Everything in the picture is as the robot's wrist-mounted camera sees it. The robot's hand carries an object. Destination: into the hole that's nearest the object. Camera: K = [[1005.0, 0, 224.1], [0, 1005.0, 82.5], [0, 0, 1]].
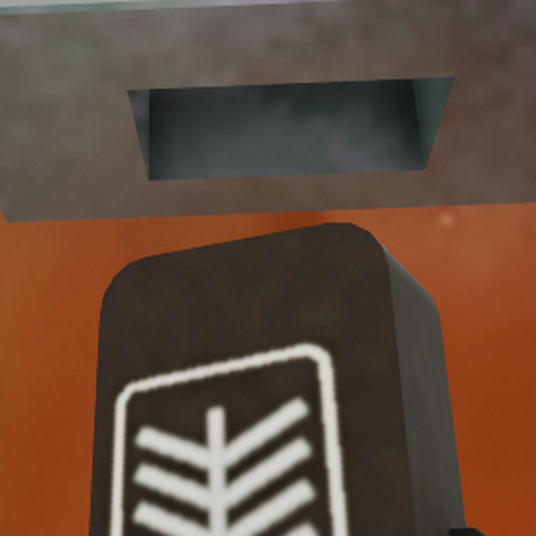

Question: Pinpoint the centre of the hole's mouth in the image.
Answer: [288, 133]

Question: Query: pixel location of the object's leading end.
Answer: [270, 267]

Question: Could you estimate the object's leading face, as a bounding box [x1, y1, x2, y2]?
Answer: [116, 216, 416, 307]

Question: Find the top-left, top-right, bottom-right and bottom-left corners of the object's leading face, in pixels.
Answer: [116, 262], [363, 216], [416, 271], [197, 307]

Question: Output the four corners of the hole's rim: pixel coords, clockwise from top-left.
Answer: [127, 90], [455, 76], [424, 170], [148, 180]

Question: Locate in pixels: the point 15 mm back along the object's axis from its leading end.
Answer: [277, 393]

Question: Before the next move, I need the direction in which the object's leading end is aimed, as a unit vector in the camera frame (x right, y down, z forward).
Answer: [-0.03, -0.88, 0.48]

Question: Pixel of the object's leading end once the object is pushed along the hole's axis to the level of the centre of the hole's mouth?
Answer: [263, 133]

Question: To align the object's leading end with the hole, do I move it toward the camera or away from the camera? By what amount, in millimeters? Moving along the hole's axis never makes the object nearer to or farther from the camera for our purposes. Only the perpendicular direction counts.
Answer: 0.2 mm away

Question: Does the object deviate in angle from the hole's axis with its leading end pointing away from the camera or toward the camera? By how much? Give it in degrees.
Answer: 1° toward

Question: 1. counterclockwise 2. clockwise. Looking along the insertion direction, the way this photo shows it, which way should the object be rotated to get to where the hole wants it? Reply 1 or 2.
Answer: 2
